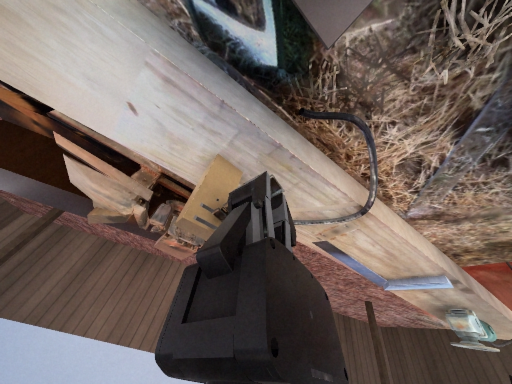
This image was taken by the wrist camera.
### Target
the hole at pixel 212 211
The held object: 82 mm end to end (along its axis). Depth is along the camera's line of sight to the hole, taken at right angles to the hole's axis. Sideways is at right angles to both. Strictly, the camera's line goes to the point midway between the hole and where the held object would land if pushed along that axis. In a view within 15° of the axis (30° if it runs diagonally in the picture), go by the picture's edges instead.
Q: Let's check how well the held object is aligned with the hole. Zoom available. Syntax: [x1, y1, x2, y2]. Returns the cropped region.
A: [180, 150, 310, 280]
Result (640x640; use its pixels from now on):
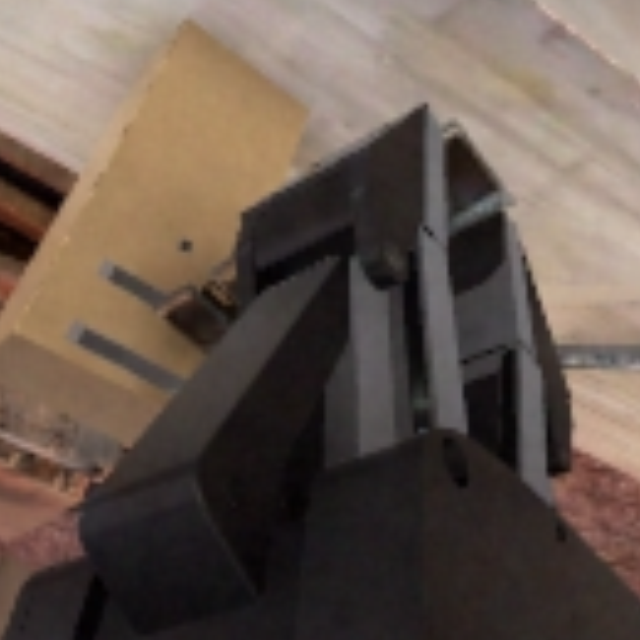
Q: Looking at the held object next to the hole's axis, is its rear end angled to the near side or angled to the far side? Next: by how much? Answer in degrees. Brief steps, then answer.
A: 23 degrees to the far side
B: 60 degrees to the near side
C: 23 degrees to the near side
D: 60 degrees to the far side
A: Leading end at (192, 340)
50 mm back along its center line: (364, 238)
If it were straight, that would be at (320, 264)
The difference has a component of 66.0 px to the far side
At about 3.32 px/mm, that's 66.0 / 3.32 = 19.9 mm
Its rear end leans asin(19.9 / 50) = 23° that way, so its leading end points to the near side
=> A
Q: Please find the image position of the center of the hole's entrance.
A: (162, 301)
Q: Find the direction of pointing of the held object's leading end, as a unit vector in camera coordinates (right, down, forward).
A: [-0.82, 0.49, 0.29]
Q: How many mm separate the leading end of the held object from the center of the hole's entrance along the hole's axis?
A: 3.5 mm
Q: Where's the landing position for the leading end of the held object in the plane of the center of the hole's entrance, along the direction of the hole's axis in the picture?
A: (184, 344)
